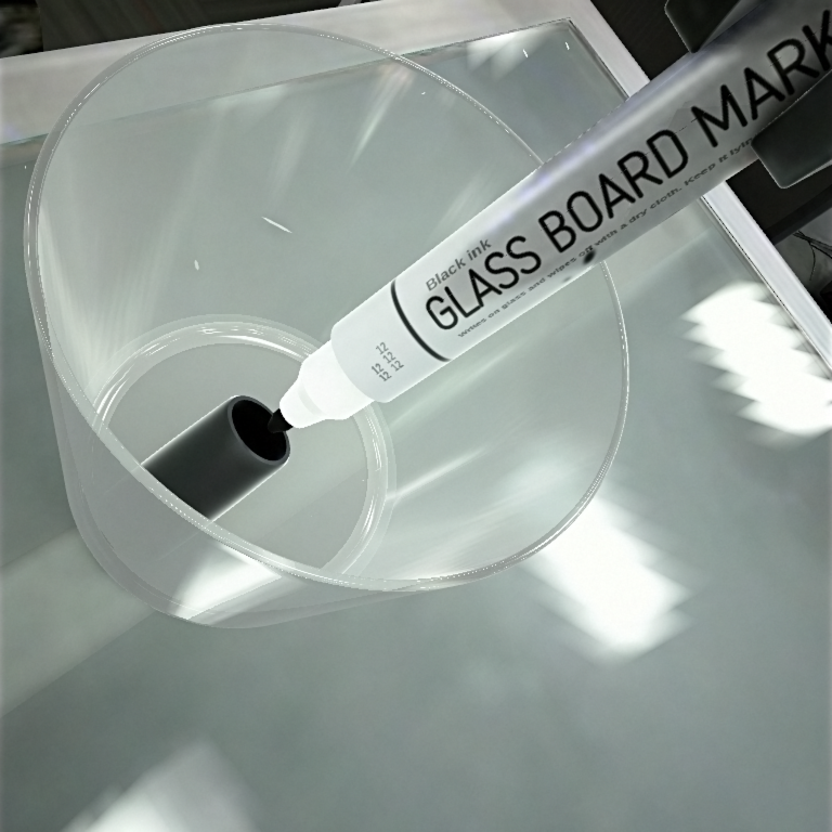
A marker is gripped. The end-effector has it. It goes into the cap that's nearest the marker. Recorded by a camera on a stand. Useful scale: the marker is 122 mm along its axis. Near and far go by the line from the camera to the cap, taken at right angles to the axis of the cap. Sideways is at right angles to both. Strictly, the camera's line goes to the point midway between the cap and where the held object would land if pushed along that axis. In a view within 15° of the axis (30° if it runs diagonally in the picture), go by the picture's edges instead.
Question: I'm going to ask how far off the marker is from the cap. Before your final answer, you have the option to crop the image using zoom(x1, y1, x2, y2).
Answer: zoom(180, 310, 370, 500)
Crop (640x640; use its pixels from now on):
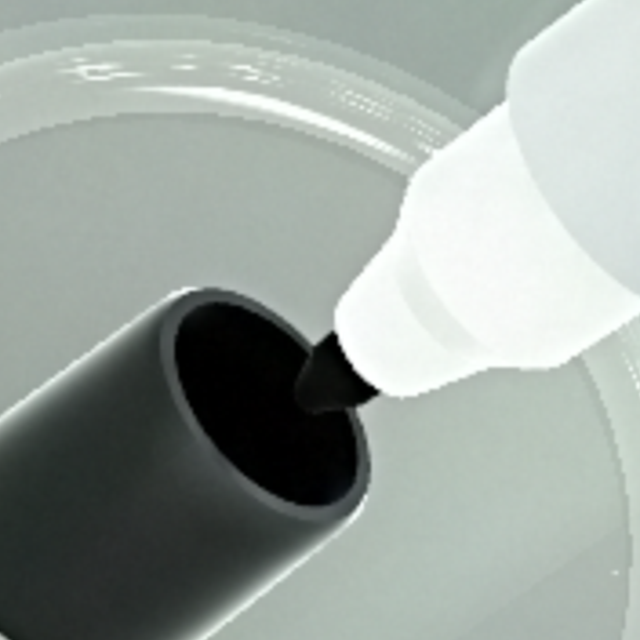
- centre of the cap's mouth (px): (269, 403)
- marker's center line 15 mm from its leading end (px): (492, 265)
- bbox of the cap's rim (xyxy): [174, 302, 358, 507]
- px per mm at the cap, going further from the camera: 9.8
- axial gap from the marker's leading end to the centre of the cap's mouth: 0.3 cm
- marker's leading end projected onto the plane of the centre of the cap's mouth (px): (268, 426)
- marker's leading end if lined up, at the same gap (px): (303, 377)

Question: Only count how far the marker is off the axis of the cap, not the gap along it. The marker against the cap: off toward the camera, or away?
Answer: toward the camera

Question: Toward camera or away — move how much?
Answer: 2 mm away from the camera.

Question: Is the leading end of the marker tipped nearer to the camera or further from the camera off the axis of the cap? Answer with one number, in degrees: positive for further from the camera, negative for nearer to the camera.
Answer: +6

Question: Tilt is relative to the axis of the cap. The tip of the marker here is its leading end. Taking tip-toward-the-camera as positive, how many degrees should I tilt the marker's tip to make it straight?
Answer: 6 degrees

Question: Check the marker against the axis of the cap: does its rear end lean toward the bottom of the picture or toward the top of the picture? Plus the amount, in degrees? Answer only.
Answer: 1° down

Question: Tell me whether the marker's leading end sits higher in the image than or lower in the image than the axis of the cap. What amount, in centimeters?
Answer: 0.1 cm lower

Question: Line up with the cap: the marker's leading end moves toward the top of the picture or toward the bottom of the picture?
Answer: up
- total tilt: 6°
